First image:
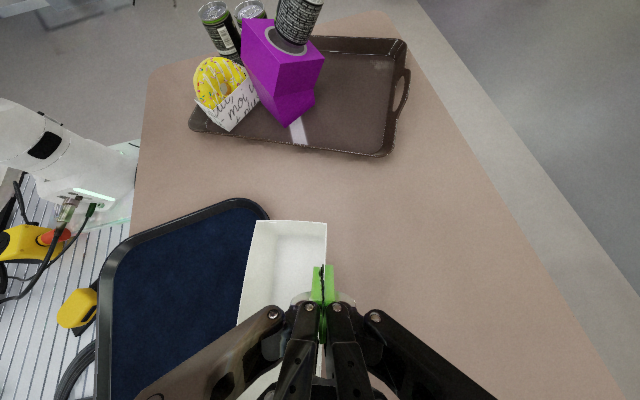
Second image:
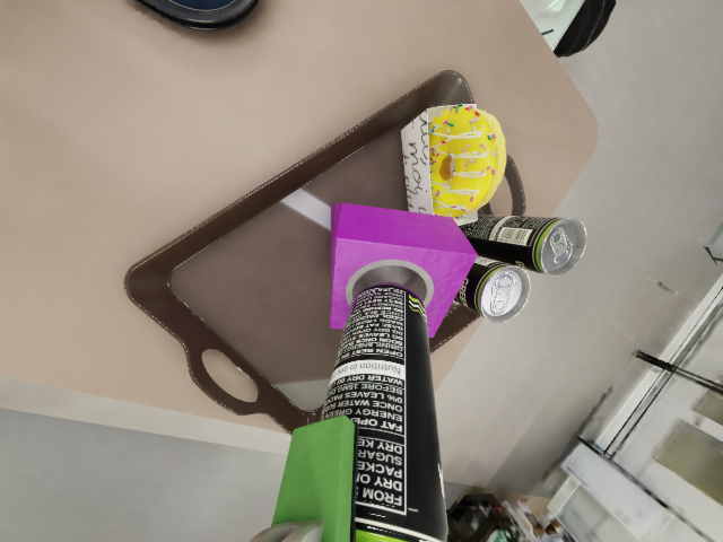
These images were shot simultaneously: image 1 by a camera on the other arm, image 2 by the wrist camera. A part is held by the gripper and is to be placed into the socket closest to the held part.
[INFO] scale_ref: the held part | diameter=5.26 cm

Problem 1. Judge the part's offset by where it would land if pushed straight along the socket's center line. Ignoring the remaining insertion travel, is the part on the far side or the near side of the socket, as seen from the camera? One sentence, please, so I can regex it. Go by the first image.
It is on the far side.

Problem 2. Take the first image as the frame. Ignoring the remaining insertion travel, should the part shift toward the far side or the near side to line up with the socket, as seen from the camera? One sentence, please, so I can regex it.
It should shift toward the near side.

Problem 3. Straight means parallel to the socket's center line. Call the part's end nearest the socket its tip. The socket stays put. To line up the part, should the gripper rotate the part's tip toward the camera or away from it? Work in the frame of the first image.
Rotate the tip 5.9° toward the camera.
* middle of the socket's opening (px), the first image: [286, 40]
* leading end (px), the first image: [289, 36]
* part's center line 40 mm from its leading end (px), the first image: [299, 6]
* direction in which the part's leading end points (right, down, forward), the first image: [-0.45, 0.30, 0.84]
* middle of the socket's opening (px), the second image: [389, 294]
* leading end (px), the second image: [387, 303]
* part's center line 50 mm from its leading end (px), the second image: [382, 366]
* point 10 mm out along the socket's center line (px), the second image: [390, 304]
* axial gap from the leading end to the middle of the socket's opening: 6 mm
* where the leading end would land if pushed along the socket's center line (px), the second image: [387, 297]
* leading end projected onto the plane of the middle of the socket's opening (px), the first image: [288, 41]
